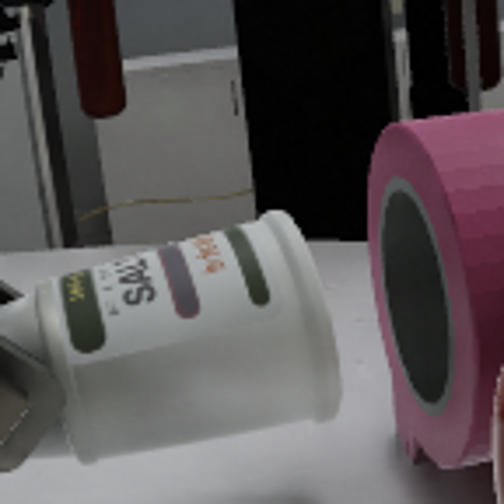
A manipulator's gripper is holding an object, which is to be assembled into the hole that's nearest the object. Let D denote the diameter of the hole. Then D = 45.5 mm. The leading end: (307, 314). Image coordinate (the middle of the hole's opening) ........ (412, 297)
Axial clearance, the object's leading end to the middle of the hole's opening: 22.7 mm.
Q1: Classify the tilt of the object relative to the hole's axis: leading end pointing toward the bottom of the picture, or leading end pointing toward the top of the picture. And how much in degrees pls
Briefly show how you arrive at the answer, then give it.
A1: Leading end at (307, 314)
50 mm back along its center line: (67, 376)
If it were straight, that would be at (63, 350)
The difference has a component of 25.7 px toward the bottom of the picture
At about 4.99 px/mm, that's 25.7 / 4.99 = 5.2 mm
Its back end leans asin(5.2 / 50) = 6° that way, so its leading end points toward the top of the picture
Final answer: 6° up

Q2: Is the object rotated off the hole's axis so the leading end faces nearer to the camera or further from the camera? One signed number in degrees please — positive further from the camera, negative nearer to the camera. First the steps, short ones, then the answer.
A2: If it were straight, the object would be seen about 81° from end-on
It's seen about 79° from end-on
Its back end leans 81 - 79 = 2° nearer to the camera, so its leading end points further from the camera
Final answer: 2

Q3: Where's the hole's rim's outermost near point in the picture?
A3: (444, 292)

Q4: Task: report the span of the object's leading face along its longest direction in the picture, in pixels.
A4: 218

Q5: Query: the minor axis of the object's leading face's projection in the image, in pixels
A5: 42

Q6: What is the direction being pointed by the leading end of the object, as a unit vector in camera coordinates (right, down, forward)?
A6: [0.95, -0.23, 0.19]

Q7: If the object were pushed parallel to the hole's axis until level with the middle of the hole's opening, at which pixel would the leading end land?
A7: (413, 297)
